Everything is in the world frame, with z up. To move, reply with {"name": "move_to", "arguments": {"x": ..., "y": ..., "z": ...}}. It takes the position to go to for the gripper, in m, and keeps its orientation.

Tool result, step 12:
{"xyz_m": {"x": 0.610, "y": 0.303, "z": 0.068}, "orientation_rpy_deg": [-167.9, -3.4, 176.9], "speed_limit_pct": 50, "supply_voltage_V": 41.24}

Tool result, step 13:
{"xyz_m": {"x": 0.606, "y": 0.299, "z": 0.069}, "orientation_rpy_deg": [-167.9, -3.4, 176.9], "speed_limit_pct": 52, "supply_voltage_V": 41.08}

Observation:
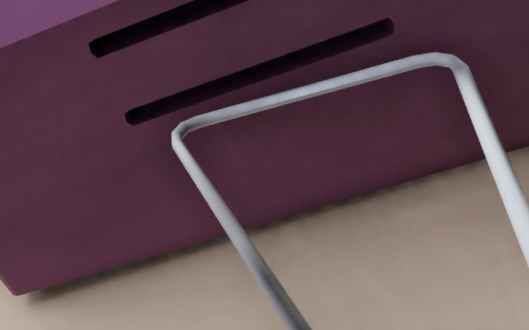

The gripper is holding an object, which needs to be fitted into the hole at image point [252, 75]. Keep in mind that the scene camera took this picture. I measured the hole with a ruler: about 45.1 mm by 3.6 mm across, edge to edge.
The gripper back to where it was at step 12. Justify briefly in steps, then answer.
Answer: Now at {"x": 0.606, "y": 0.299, "z": 0.069}
Move by {"x": 0.004, "y": 0.004, "z": -0.001}
x: 0.606 + 0.004 = 0.610
y: 0.299 + 0.004 = 0.303
z: 0.069 - 0.001 = 0.068
Final answer: {"name": "move_to", "arguments": {"x": 0.610, "y": 0.303, "z": 0.068}}

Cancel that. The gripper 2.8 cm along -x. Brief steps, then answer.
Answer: Now at {"x": 0.606, "y": 0.299, "z": 0.069}
Move by {"x": -0.028, "y": 0.000, "z": 0.000}
x: 0.606 - 0.028 = 0.578
y: 0.299 + 0.000 = 0.299
z: 0.069 + 0.000 = 0.069
Final answer: {"name": "move_to", "arguments": {"x": 0.578, "y": 0.299, "z": 0.069}}
